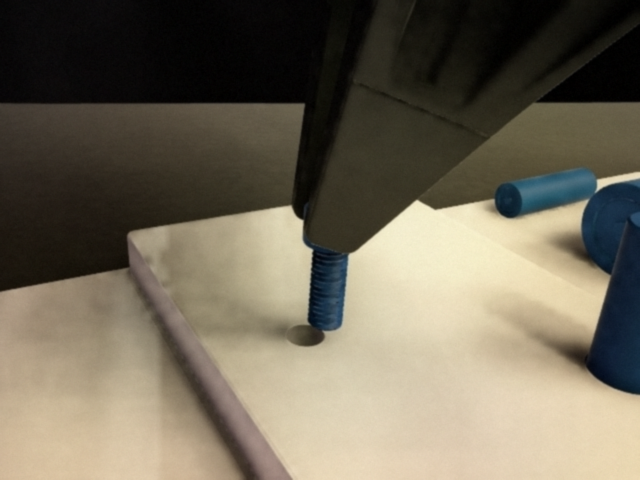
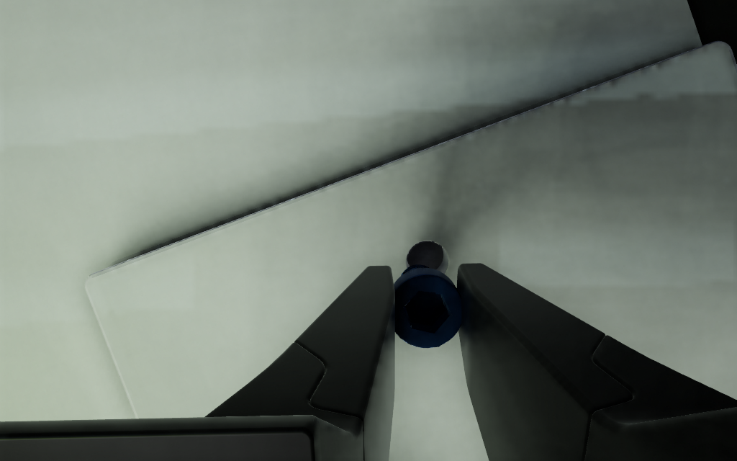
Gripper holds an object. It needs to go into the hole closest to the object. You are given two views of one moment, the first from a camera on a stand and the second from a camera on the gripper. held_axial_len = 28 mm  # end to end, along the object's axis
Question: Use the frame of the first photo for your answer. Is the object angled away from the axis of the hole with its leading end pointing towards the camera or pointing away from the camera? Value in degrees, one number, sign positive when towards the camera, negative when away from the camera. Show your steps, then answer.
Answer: If it were straight, the object would be seen about 58° from end-on
It's seen about 59° from end-on
Its rear end leans 59 - 58 = 1° away from the camera, so its leading end points towards the camera
Final answer: 1

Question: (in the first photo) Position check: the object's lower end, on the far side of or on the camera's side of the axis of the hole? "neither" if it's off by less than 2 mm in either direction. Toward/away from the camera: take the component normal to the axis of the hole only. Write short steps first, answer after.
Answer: Leading end at (324, 322), hole at (305, 334)
Gap along the axis ≈ 4.6 mm
Pushed straight in, it lands at (323, 339)
Its miss has a component of 3.1 px towards the camera
Scale that way ≈ 2.4 px/mm
Offset = 3.1 / 2.4 = 1.3 mm
Final answer: neither
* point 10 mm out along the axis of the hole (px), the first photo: (307, 298)
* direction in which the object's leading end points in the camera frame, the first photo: [-0.07, 0.91, 0.40]
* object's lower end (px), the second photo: (418, 283)
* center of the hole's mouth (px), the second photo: (427, 261)
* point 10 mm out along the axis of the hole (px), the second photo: (429, 267)
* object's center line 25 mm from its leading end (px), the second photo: (425, 307)
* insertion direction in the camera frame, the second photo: [0.05, -0.07, 1.00]
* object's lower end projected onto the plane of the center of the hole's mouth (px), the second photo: (417, 279)
